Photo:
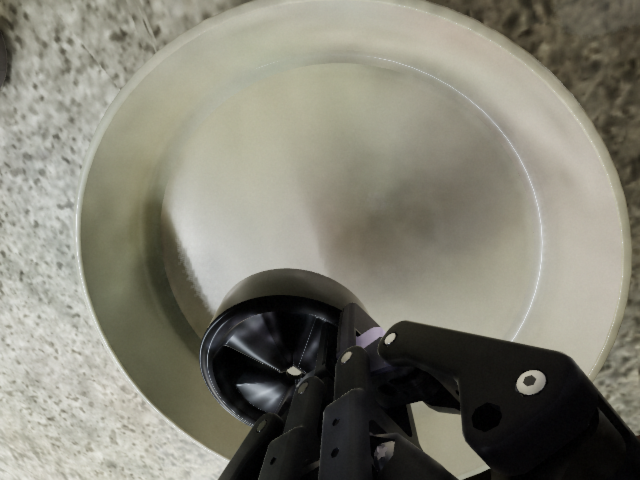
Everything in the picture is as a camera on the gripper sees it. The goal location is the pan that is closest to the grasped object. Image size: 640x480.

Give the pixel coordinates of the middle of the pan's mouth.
(324, 306)
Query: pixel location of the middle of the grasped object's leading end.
(295, 337)
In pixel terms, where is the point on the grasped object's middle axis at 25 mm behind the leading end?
(288, 369)
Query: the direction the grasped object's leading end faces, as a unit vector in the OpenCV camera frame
[0.07, -0.39, 0.92]
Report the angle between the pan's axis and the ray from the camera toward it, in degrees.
31.8 degrees
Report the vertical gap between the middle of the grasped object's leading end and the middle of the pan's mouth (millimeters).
3.5 mm
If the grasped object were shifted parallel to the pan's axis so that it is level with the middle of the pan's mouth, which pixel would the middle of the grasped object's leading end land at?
(296, 333)
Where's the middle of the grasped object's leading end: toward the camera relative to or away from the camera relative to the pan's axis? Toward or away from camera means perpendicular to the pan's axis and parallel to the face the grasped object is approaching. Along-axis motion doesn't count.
Away
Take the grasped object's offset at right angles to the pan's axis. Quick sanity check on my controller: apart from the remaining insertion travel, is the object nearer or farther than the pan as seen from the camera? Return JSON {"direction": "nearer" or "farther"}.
{"direction": "farther"}
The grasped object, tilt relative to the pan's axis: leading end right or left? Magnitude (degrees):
Left, 4.6 degrees
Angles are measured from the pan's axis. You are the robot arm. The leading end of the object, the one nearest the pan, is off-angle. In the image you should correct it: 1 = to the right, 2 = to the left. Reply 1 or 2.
1
